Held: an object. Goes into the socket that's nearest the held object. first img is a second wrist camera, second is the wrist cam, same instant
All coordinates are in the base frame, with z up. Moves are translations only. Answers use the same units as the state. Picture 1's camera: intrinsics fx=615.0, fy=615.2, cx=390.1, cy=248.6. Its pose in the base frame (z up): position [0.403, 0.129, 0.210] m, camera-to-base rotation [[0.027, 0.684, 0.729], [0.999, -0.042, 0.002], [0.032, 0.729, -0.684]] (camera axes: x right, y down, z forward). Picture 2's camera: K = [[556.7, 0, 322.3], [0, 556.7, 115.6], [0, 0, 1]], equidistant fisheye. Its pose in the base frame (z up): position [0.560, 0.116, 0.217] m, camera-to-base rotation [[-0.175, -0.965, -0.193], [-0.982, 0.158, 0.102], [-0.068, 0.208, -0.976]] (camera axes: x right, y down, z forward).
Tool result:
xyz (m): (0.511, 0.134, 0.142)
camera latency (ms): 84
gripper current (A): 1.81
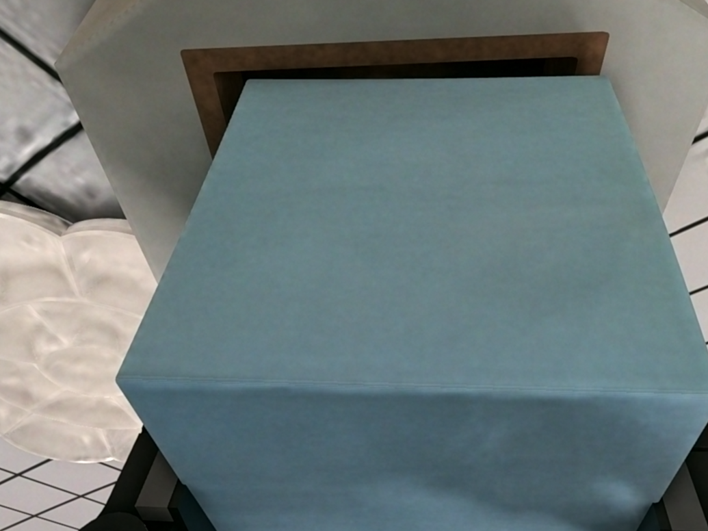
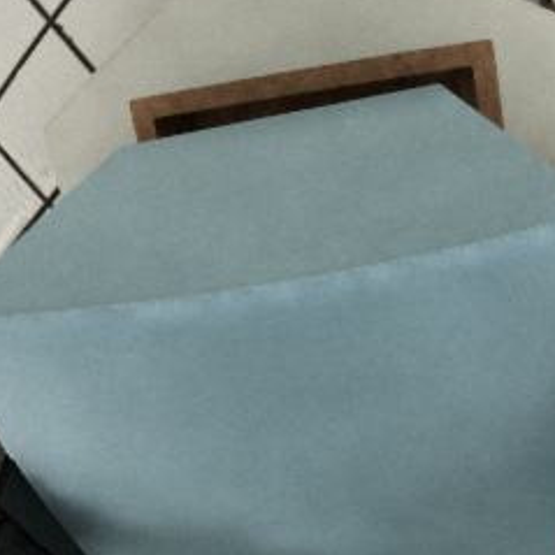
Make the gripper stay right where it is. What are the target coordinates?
(0.511, 0.134, 0.142)
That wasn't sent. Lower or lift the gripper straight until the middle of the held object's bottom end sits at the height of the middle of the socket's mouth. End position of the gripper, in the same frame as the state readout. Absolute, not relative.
(0.511, 0.134, 0.136)
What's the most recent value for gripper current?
1.81 A
